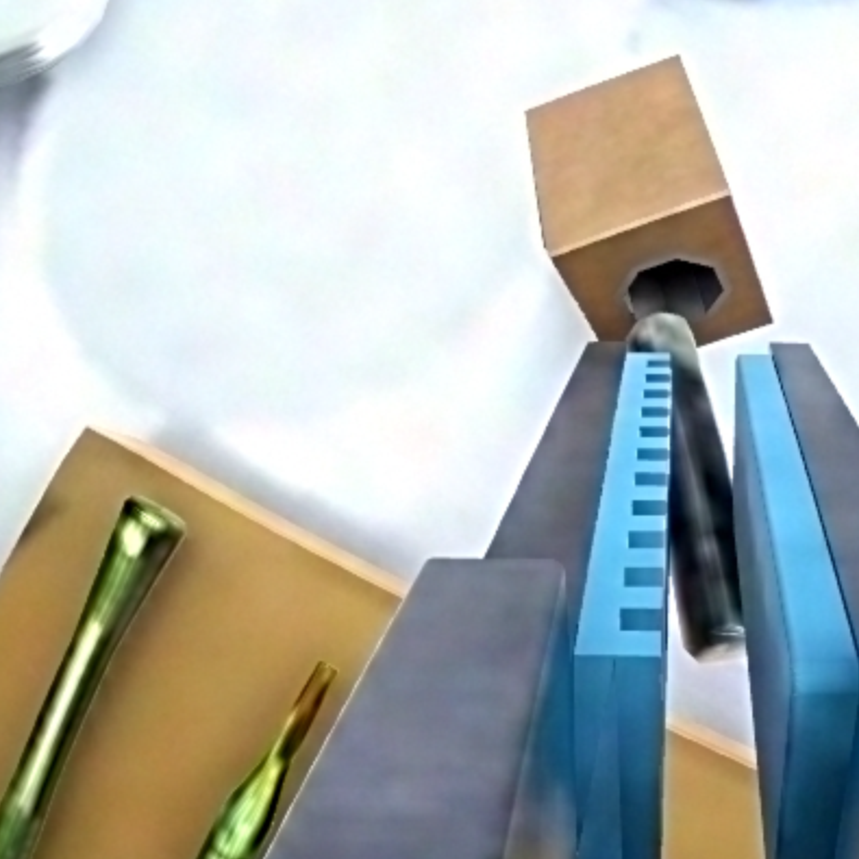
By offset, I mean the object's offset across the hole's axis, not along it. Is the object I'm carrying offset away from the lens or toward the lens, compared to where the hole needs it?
It's offset away from the lens.
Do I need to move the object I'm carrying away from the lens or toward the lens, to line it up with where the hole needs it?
I need to move it toward the lens.
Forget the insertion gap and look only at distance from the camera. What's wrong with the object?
Too far from the camera.
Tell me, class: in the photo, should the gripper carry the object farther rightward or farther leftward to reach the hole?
It should carry it farther rightward.
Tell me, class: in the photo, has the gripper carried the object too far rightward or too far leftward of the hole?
It has carried it too far leftward.
